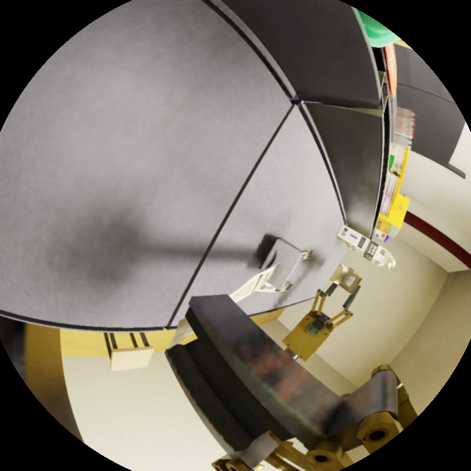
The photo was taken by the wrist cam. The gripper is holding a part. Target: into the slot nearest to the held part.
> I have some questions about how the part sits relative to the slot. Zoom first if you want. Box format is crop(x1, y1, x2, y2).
crop(210, 220, 310, 320)
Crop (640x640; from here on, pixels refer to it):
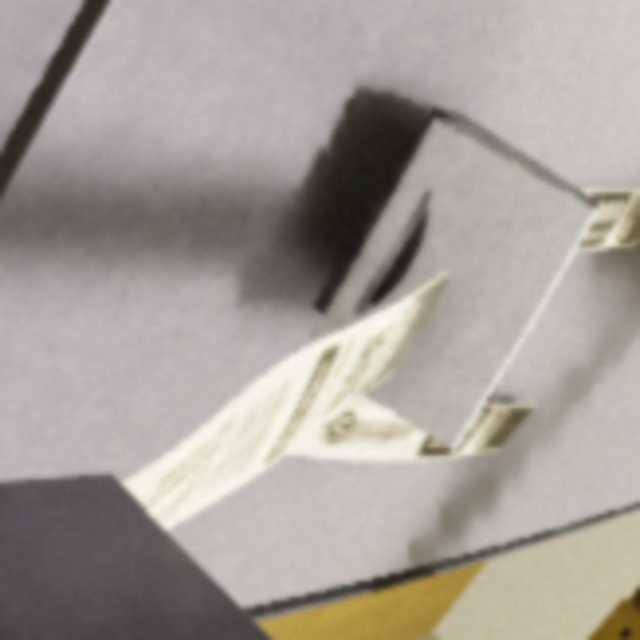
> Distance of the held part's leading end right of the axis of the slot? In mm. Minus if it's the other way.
+6.4
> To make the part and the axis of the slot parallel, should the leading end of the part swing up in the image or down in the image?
Down
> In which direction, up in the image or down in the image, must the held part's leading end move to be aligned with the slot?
Up
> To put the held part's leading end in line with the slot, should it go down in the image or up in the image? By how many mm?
12.7 mm up
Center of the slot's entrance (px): (400, 257)
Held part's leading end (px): (424, 323)
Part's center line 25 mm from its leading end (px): (388, 349)
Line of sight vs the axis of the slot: 11°
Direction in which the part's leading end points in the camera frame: [0.47, -0.01, 0.88]
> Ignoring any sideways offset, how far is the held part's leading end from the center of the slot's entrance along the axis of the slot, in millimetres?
Can't tell exactly when looking along the axis: probably 0 to 12 mm. A side view would settle it.
